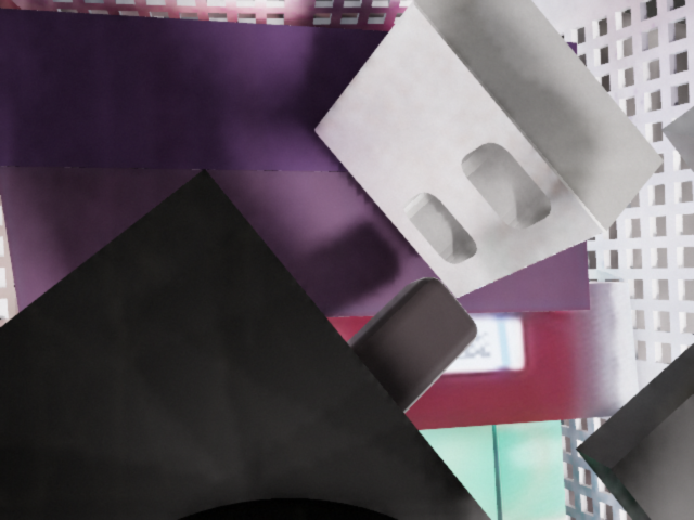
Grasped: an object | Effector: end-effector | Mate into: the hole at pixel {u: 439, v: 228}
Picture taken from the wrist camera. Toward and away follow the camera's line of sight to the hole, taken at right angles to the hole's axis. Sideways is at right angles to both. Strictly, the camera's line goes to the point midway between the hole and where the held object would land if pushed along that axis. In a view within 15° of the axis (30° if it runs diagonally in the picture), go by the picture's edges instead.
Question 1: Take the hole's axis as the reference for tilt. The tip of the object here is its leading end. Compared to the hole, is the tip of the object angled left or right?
Right.

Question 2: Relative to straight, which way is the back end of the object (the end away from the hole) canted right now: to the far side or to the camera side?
Far side

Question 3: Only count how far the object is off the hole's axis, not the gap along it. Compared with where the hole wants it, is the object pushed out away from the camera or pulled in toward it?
Pushed out

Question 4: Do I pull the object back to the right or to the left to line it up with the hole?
left

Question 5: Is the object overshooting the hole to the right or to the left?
right

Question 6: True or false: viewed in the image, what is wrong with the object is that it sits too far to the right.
True
